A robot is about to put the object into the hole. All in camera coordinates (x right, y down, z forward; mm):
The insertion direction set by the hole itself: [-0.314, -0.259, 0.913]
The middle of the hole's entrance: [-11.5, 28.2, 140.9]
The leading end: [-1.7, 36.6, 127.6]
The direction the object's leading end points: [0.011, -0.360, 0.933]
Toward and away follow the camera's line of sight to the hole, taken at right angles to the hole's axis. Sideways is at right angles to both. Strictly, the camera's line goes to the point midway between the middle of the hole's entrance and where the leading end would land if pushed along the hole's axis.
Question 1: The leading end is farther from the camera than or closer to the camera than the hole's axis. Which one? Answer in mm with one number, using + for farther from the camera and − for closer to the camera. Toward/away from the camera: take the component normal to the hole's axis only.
5.9

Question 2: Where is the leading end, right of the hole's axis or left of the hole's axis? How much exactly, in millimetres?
right, 2.3 mm

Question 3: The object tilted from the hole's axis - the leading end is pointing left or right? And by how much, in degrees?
right, 19°
